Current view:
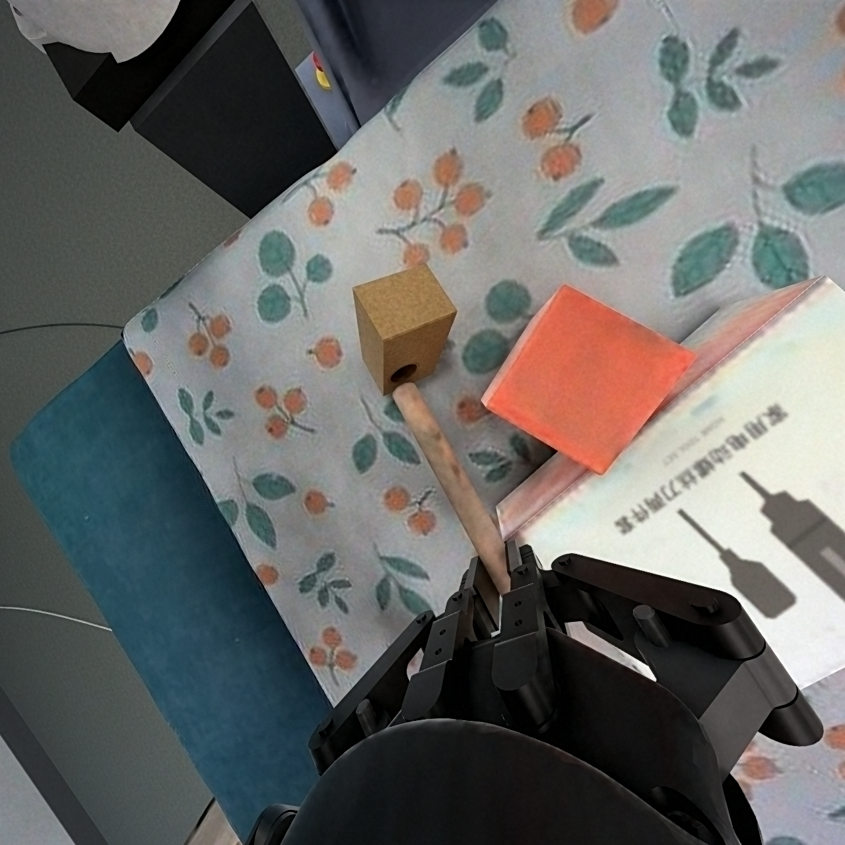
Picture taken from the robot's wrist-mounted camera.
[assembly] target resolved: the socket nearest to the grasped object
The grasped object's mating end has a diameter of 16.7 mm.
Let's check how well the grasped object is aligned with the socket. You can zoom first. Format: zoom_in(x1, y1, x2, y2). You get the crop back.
zoom_in(320, 350, 470, 500)
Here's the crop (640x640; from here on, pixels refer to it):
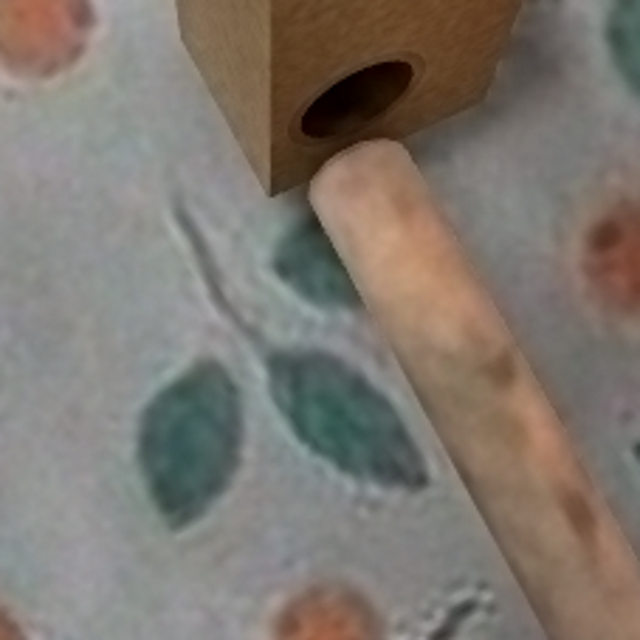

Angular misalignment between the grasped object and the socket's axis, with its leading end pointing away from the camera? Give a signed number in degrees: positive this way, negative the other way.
-3

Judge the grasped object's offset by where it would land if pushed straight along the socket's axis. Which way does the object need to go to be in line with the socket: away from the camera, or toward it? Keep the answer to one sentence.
It needs to go toward the camera.

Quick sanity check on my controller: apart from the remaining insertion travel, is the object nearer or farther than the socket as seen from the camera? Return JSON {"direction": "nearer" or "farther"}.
{"direction": "farther"}

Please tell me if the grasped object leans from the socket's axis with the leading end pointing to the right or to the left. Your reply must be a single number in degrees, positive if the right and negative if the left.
1
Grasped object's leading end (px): (346, 154)
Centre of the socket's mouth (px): (357, 100)
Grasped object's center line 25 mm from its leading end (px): (424, 295)
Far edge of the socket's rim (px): (368, 120)
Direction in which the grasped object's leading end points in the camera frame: [-0.48, -0.87, 0.15]
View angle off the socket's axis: 68 degrees
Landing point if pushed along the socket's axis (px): (335, 136)
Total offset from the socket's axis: 10 mm
